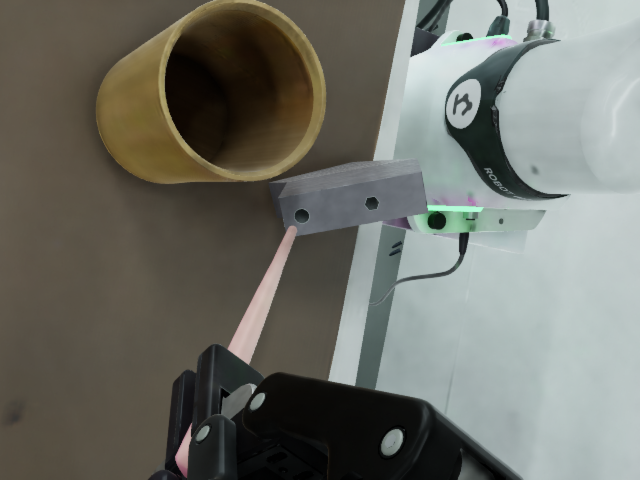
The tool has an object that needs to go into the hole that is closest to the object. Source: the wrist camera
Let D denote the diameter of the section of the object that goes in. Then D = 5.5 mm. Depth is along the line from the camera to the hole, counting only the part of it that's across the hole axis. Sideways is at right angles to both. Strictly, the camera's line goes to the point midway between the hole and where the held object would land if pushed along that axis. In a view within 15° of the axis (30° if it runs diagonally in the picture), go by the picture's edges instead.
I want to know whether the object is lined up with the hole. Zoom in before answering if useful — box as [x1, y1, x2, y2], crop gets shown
[230, 160, 330, 260]
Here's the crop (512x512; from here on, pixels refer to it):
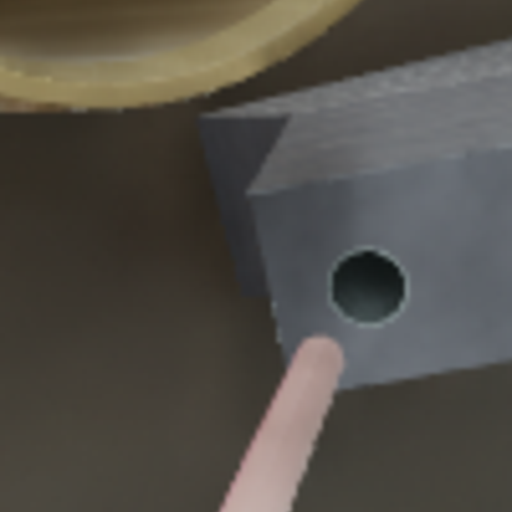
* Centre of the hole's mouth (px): (367, 287)
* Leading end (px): (321, 356)
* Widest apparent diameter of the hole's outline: 75 px
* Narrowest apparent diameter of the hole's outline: 72 px
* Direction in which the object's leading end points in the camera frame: [0.07, -0.27, 0.96]
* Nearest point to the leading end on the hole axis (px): (346, 341)
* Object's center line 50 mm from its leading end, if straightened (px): (262, 501)
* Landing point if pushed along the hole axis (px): (343, 302)

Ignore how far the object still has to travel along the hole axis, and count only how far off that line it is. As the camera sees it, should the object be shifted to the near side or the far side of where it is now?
the near side

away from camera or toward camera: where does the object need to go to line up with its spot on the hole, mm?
toward camera, 3 mm
